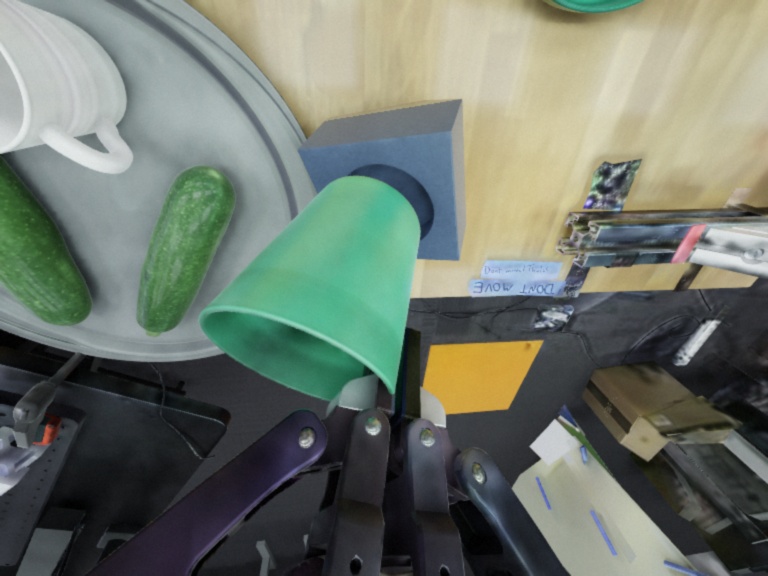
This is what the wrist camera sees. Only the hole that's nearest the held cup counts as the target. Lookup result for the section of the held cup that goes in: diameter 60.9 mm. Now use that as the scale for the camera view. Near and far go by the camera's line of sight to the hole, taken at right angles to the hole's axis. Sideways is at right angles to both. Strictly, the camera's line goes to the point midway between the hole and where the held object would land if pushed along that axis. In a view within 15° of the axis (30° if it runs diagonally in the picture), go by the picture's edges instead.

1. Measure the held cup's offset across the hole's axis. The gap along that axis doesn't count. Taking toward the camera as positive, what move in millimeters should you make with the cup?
-11.8 mm
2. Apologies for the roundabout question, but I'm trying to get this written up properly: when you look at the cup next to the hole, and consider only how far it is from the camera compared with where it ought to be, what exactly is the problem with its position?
It's too close to the camera
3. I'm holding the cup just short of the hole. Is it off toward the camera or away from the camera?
It's off toward the camera.
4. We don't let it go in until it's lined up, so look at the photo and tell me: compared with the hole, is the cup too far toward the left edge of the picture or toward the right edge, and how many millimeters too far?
Toward the left edge, 5.4 mm
